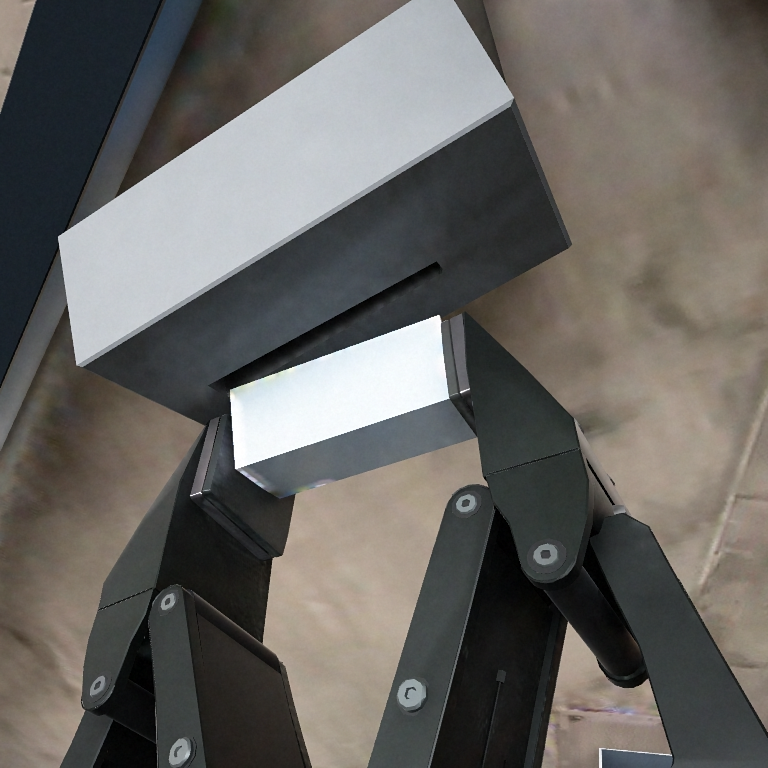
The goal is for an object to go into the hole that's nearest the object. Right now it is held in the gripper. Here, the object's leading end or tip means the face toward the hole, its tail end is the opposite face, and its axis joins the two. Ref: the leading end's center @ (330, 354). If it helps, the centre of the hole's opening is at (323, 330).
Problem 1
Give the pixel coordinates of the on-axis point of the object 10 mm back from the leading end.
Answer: (334, 397)

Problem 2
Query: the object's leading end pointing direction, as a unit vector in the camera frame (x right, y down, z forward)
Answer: [-0.12, -0.85, 0.51]

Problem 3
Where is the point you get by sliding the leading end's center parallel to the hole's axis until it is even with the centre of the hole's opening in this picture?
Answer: (323, 334)

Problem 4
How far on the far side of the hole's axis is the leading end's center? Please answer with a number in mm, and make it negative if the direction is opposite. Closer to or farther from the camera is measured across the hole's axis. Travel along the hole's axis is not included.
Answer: 2

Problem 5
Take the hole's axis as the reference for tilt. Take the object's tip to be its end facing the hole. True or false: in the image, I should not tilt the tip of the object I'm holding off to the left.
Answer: False

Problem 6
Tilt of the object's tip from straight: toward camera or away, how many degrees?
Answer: Away, 2.1°

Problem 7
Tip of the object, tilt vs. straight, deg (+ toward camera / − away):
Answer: -2.1°
